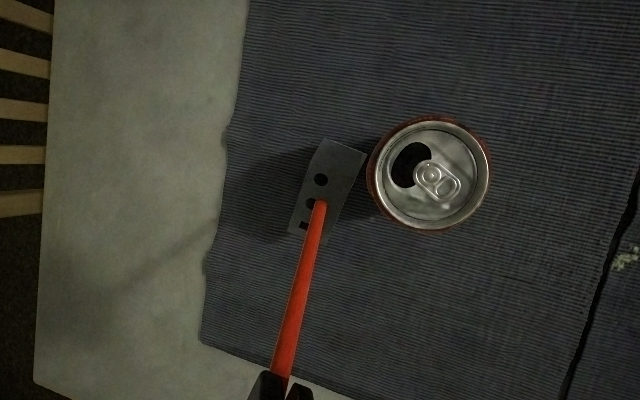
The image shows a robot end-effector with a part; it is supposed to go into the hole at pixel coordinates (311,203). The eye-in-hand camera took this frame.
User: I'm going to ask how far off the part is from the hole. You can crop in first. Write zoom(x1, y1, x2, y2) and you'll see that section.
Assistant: zoom(270, 140, 370, 240)
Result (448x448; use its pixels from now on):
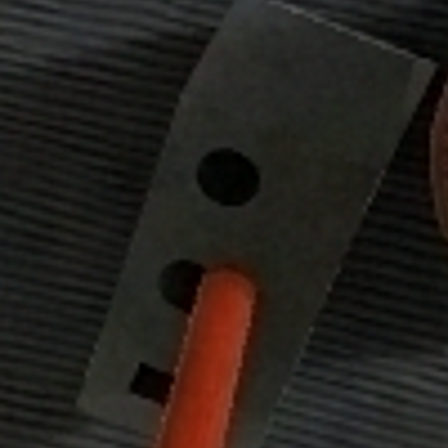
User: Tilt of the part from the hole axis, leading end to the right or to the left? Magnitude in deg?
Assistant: 5° left
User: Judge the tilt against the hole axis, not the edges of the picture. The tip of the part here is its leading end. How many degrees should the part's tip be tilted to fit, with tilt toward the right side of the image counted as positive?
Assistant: 5°
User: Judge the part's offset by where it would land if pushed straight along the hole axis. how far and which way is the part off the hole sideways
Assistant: 6 mm right
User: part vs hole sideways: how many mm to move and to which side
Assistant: 6 mm, left
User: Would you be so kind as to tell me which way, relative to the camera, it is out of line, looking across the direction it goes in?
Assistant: Toward the camera
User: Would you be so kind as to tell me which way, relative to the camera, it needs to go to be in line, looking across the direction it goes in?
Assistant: Away from the camera
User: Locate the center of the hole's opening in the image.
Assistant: x=187, y=286
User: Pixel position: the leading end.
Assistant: x=228, y=285
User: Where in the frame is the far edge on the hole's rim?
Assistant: x=177, y=309
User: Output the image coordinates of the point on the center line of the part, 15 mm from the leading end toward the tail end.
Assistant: x=213, y=349
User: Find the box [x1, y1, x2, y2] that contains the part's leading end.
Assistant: [201, 262, 256, 308]
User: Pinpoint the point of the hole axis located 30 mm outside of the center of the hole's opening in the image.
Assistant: x=136, y=398
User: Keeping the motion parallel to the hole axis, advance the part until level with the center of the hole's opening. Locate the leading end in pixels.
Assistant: x=251, y=230
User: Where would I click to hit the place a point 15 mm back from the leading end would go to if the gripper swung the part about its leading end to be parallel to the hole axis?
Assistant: x=204, y=344
